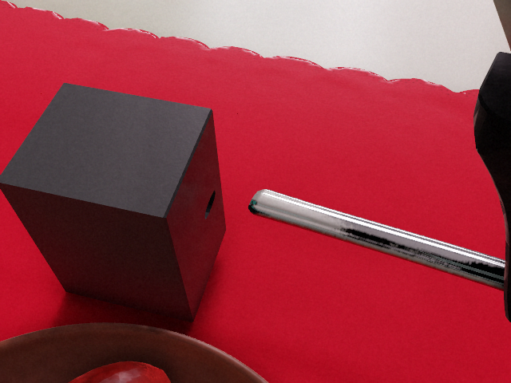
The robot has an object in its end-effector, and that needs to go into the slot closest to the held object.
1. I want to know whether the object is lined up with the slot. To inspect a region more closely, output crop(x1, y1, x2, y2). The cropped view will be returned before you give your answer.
crop(170, 20, 400, 250)
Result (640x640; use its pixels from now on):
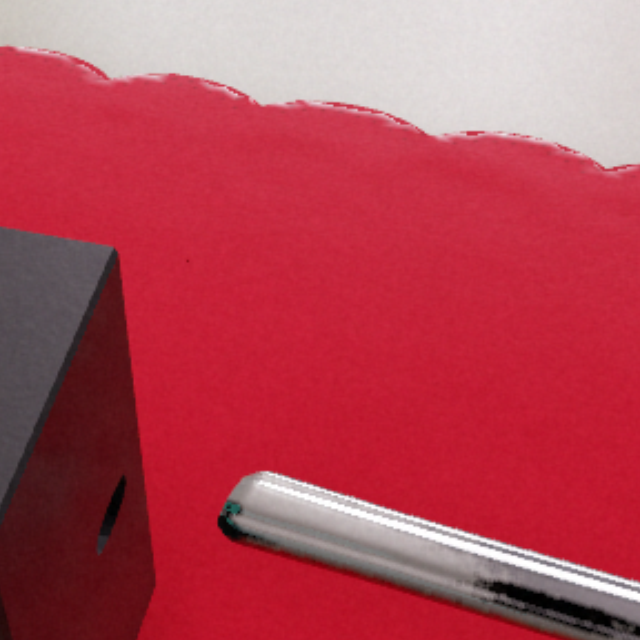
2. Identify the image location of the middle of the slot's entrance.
(111, 514)
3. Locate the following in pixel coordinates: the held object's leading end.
(233, 500)
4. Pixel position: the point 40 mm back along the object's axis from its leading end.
(553, 601)
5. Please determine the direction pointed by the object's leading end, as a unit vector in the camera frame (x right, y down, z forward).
[-0.87, -0.27, 0.42]
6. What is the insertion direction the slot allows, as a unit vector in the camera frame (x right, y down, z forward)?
[-0.97, -0.19, 0.17]
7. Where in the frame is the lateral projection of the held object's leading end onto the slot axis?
(231, 539)
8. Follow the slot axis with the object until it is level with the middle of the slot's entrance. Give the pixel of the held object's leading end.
(111, 476)
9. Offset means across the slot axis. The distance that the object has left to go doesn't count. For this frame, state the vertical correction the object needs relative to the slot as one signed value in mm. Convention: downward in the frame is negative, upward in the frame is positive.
-4.5 mm
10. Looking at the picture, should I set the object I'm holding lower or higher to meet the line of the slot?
lower
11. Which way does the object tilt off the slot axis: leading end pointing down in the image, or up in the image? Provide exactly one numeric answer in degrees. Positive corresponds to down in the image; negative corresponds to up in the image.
-5.6
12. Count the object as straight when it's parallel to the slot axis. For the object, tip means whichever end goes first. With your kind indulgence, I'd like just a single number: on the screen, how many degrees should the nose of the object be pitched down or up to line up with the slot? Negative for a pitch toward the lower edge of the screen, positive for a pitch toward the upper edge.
-5.6°
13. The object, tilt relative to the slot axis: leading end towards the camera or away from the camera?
away
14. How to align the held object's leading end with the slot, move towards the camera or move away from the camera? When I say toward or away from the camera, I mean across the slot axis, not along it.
away
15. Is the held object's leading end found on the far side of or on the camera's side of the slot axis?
camera's side
